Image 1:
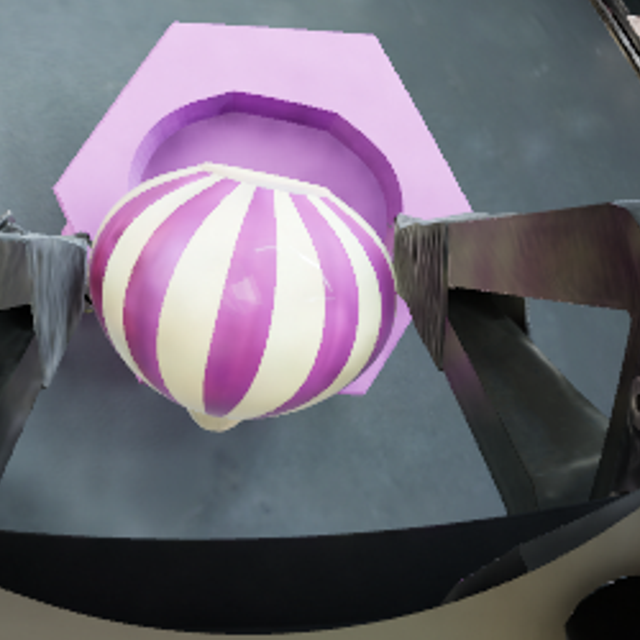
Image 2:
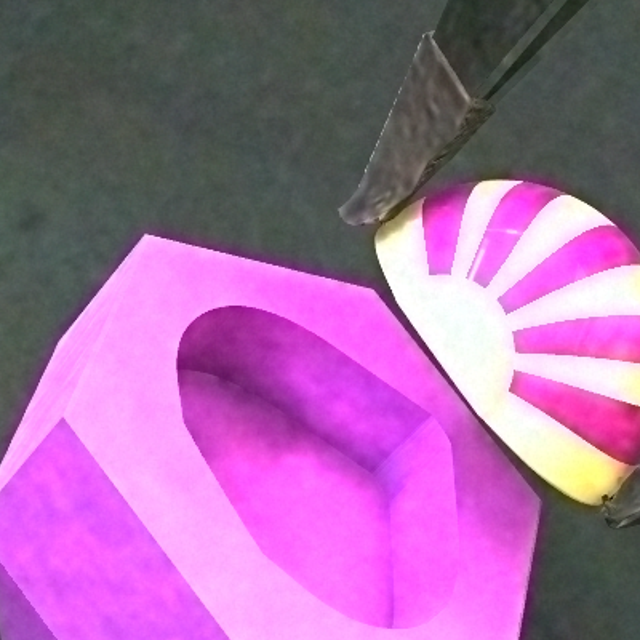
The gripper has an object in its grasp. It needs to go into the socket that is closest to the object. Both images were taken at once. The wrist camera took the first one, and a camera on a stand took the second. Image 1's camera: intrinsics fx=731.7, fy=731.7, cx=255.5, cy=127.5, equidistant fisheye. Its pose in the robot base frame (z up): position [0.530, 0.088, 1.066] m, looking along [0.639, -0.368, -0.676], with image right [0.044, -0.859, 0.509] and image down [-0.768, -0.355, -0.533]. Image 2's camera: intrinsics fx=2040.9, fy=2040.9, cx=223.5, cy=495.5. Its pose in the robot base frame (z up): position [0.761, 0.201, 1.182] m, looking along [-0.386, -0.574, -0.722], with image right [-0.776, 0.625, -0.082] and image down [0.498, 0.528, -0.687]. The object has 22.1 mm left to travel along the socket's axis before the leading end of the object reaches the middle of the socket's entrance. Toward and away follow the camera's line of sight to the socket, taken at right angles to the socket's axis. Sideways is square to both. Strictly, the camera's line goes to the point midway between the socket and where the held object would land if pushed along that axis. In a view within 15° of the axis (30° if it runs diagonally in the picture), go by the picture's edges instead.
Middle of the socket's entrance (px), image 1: (265, 202)
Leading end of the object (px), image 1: (241, 287)
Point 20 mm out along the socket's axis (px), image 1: (269, 187)
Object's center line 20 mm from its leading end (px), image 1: (241, 319)
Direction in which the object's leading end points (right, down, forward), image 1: [-0.01, -0.04, 1.00]
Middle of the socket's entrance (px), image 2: (324, 460)
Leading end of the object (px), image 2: (487, 368)
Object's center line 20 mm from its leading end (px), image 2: (582, 287)
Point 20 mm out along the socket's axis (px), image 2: (397, 387)
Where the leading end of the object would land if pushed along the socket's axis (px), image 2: (406, 446)
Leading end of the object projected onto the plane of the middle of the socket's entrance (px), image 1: (240, 290)
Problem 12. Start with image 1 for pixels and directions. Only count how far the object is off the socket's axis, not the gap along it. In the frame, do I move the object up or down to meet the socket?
up
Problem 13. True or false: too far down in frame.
True
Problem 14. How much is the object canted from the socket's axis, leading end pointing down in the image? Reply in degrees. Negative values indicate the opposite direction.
-17
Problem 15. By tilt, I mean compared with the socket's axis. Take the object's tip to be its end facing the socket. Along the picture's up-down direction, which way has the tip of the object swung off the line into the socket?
Upward
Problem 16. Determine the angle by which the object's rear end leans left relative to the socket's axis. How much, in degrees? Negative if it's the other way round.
1
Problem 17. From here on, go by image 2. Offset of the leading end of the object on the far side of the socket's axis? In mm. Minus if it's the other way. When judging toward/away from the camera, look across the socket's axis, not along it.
18.4
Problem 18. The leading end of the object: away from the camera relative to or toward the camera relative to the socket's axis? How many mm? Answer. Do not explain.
Away, 18.4 mm
